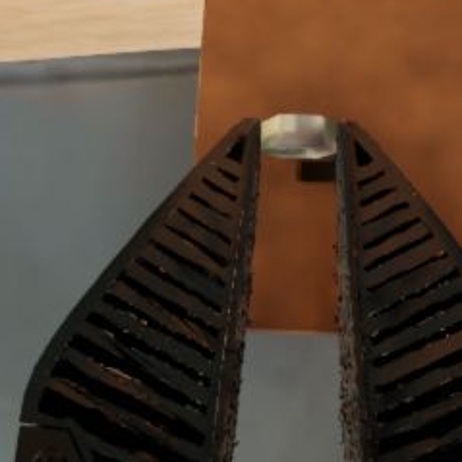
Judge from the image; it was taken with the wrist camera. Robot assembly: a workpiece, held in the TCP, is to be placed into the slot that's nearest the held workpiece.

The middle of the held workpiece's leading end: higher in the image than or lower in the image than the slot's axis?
Lower
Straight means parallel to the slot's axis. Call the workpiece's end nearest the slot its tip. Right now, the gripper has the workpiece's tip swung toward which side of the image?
Left
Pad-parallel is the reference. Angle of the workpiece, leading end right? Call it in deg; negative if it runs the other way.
0
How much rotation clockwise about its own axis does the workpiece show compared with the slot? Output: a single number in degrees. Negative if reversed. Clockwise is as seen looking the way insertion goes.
0
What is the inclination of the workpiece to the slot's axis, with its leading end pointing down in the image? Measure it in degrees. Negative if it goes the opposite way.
-2
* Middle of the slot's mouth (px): (326, 167)
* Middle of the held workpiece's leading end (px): (298, 144)
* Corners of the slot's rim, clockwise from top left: (296, 155), (357, 154), (358, 180), (296, 181)
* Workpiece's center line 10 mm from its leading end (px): (299, 131)
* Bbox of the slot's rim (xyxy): [296, 154, 358, 181]
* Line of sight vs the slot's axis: 14°
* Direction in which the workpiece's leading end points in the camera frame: [0.02, 0.28, 0.96]
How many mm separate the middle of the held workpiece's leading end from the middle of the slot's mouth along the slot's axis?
Hard to tell from nearly end-on: about 26 to 43 mm. A look from the side would help.
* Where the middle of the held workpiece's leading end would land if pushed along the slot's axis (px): (323, 182)
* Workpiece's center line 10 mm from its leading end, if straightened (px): (288, 129)
